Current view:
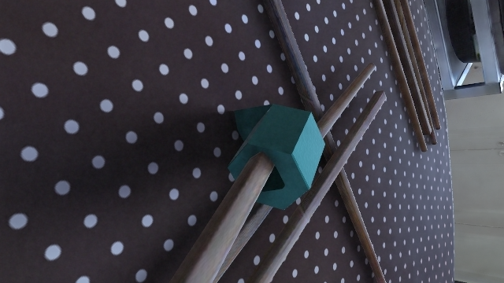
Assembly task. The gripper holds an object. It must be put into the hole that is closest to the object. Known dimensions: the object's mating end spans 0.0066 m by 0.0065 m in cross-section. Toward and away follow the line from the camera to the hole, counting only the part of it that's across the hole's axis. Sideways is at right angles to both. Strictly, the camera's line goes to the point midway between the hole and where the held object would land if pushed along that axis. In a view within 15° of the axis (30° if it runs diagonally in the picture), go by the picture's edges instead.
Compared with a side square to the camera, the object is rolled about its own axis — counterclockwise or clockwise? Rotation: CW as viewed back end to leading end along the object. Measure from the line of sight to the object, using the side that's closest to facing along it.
clockwise
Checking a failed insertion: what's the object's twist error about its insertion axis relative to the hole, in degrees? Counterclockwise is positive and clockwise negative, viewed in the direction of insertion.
16.4°
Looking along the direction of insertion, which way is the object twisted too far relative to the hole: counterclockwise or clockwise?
counterclockwise
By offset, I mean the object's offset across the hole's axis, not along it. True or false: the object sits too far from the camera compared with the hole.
False
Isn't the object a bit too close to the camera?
Yes
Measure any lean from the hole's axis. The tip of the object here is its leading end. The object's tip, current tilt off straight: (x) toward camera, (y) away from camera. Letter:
y
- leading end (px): [262, 161]
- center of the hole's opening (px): [266, 178]
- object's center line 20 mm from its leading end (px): [238, 201]
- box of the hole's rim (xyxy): [246, 163, 286, 192]
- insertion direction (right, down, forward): [0.35, -0.54, 0.77]
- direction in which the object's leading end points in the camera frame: [0.33, -0.48, 0.81]
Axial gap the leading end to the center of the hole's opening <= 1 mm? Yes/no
yes
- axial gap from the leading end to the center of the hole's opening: 0 mm
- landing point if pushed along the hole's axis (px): [262, 161]
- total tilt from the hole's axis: 4.4°
